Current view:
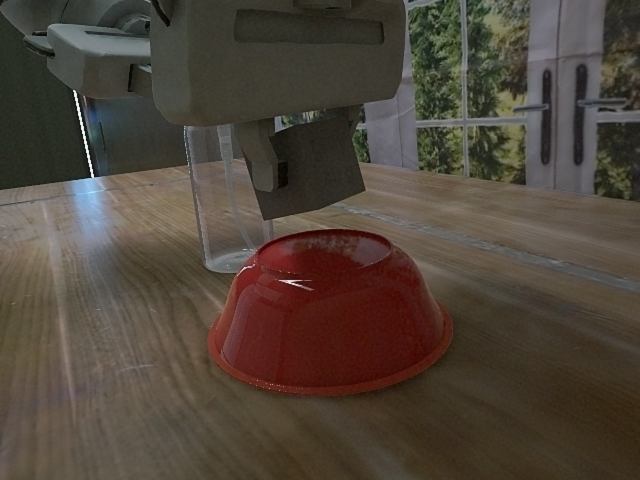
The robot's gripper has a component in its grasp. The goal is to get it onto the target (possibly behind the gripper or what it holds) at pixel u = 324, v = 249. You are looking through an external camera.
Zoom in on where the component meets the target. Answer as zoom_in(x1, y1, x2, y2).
zoom_in(180, 60, 430, 310)
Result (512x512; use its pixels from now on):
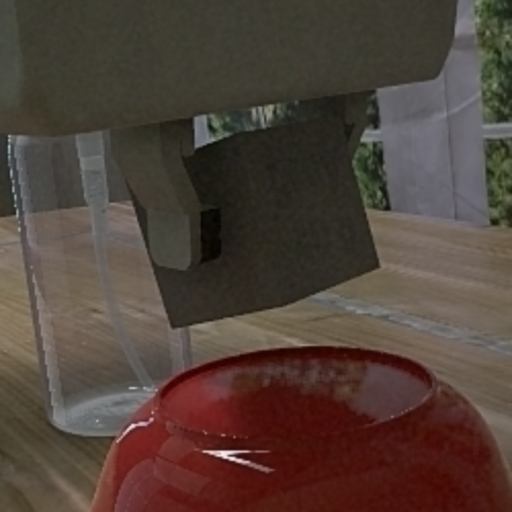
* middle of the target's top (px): (295, 388)
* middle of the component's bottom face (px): (276, 298)
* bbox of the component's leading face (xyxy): [170, 267, 382, 330]
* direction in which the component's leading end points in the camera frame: [0.28, 0.95, 0.15]
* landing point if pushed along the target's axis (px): (281, 363)
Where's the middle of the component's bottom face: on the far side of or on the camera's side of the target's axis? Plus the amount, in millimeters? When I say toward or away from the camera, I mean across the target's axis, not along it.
28.9 mm to the far side
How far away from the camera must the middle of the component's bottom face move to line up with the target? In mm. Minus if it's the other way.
-28.9
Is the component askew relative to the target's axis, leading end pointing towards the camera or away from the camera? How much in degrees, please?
8° towards
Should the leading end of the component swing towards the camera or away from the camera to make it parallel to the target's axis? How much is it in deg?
8° away
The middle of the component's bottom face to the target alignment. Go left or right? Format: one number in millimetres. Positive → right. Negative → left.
4.1
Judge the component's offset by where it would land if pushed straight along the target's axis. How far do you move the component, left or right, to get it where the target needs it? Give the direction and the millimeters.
4.1 mm right
